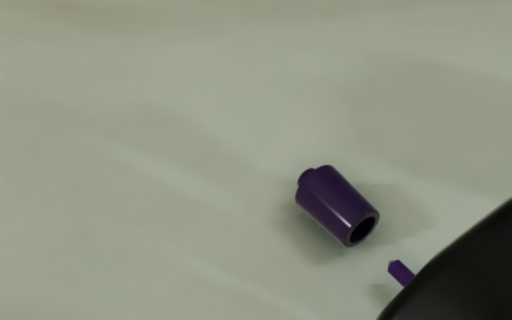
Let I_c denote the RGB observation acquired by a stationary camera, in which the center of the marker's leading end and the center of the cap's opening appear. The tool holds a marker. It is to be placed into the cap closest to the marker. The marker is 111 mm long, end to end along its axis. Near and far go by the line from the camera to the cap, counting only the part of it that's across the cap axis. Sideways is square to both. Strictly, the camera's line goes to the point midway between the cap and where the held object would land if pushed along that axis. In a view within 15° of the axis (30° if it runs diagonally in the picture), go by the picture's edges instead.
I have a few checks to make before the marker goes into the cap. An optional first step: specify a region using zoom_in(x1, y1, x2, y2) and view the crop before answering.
zoom_in(320, 200, 420, 300)
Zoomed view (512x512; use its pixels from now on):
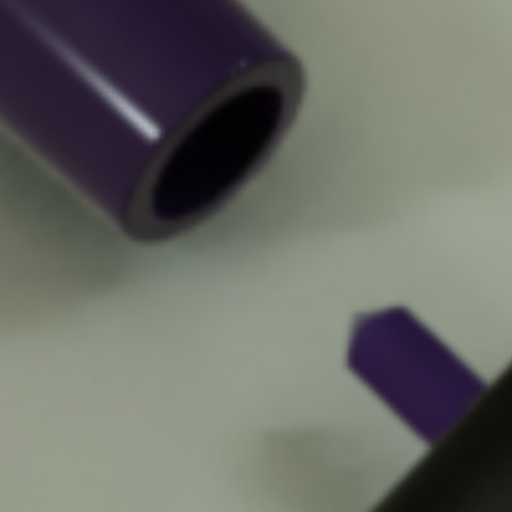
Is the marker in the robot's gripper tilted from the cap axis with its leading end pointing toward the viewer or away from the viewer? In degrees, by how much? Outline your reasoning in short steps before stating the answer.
If it were straight, the marker would be seen about 73° from end-on
It's seen about 72° from end-on
Its tail end leans 73 - 72 = 1° toward the viewer, so its leading end points away from the viewer
So: Away, 1 deg
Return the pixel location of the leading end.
[352, 313]
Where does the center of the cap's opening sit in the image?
[218, 152]
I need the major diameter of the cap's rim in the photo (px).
175 px
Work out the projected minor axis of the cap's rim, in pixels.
67 px
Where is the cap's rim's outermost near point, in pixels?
[192, 128]
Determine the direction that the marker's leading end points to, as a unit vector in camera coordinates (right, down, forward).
[-0.54, -0.56, 0.63]
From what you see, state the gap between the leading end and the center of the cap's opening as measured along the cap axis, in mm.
12.8 mm
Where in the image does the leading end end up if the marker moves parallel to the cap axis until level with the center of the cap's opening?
[203, 173]
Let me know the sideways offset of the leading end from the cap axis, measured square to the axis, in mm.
1.7 mm
